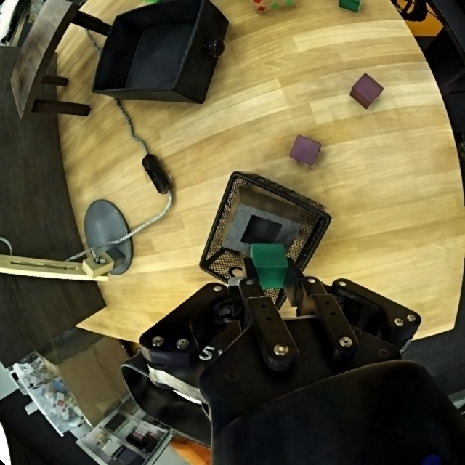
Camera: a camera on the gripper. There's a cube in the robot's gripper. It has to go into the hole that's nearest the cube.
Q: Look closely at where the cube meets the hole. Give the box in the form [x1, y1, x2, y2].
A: [220, 210, 320, 310]
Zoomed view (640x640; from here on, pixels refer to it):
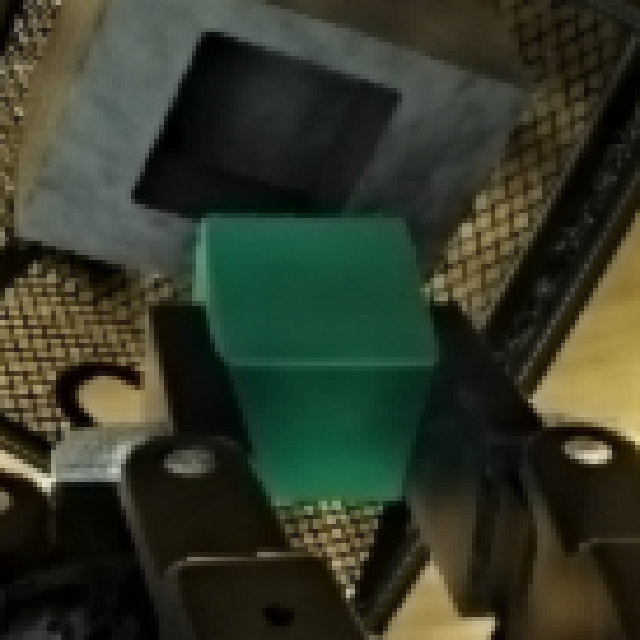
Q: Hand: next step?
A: Tilt the cube's back end 6° toward the viewer, pivoting on its leading end. Turn it 17° clockwise, as seen from its back end. Shift the cube 1.4 cm toward the viewer. Then push it straight in.
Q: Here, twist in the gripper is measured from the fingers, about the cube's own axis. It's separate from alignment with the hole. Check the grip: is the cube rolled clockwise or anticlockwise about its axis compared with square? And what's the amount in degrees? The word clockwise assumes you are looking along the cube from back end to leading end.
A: 0°
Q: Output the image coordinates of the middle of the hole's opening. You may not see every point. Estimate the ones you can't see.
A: (264, 148)
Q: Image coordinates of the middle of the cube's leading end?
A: (291, 288)
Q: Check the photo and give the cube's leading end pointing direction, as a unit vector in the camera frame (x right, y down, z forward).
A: [-0.01, -0.61, 0.79]
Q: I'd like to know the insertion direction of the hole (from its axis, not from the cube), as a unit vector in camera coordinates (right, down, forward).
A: [0.01, -0.53, 0.85]
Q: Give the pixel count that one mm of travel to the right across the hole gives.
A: 7.8
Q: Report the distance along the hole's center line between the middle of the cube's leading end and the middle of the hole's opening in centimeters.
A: 1.1 cm
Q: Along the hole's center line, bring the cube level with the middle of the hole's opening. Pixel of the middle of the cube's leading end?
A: (282, 237)
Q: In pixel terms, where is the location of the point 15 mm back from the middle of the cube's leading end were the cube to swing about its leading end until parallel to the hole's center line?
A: (304, 365)
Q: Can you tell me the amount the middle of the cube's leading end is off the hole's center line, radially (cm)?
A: 1.4
